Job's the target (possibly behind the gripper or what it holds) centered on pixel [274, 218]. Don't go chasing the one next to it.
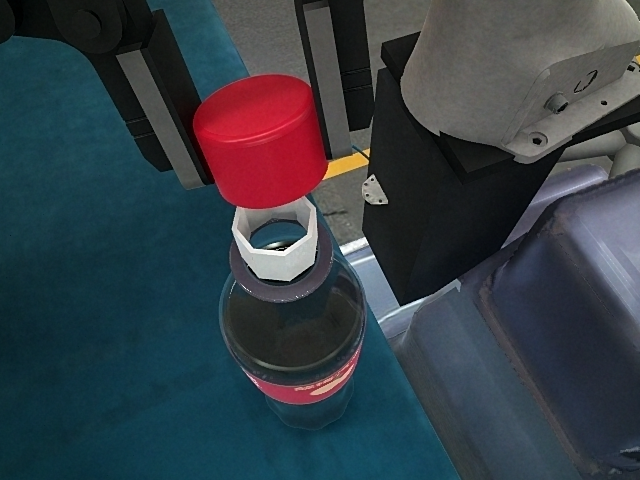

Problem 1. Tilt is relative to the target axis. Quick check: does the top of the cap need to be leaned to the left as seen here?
No.
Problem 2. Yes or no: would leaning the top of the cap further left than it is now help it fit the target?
no
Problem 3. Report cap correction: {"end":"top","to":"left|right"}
{"end":"top","to":"right"}
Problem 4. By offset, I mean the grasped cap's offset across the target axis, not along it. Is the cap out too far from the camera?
Yes
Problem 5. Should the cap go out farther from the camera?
No
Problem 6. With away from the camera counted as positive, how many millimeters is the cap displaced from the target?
5.4 mm
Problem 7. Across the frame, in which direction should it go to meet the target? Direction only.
left
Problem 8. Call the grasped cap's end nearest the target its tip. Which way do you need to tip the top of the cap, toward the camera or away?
toward
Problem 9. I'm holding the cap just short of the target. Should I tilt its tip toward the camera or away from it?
Away from the camera.
